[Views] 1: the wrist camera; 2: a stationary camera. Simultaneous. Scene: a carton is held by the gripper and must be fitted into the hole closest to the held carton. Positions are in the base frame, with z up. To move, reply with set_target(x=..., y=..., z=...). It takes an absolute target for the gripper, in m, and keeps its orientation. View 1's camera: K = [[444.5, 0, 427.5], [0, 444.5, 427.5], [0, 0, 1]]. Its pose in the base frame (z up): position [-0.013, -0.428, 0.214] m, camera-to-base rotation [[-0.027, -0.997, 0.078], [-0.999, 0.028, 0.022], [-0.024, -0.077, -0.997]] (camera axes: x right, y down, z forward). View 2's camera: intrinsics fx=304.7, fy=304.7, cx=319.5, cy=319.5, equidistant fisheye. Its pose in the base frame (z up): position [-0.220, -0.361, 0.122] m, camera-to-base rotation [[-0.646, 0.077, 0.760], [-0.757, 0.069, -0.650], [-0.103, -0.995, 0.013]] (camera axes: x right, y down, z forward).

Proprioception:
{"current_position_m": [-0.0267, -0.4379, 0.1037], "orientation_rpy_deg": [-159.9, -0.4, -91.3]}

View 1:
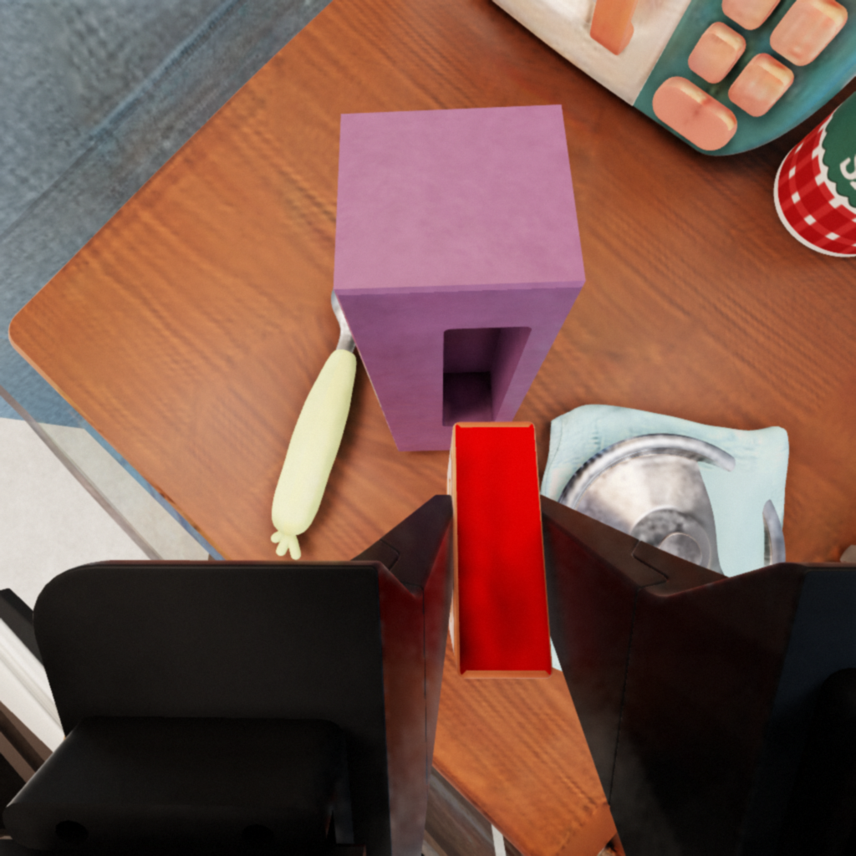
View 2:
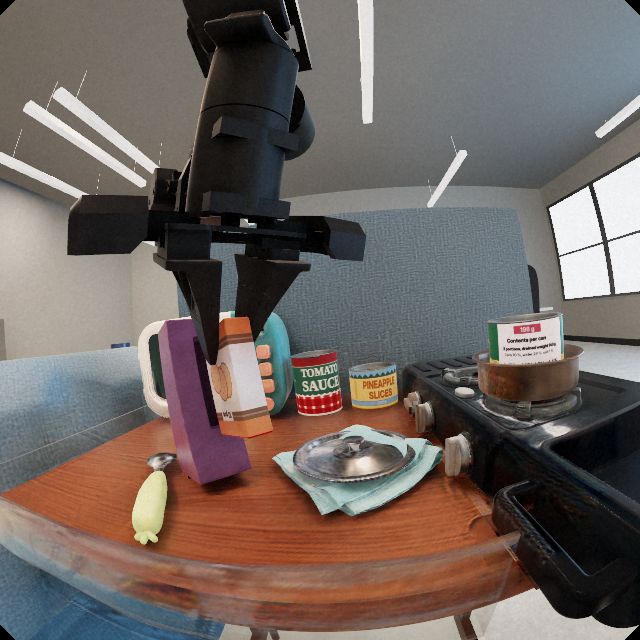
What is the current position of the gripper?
[-0.0267, -0.4379, 0.1037]
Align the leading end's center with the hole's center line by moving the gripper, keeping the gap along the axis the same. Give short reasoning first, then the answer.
Now at [-0.0267, -0.4379, 0.1037]
Move by [0.0009, 0.0004, 0.0044]
x: -0.0267 + 0.0009 = -0.0258
y: -0.4379 + 0.0004 = -0.4375
z: 0.1037 + 0.0044 = 0.1081
=> set_target(x=-0.0258, y=-0.4375, z=0.1081)
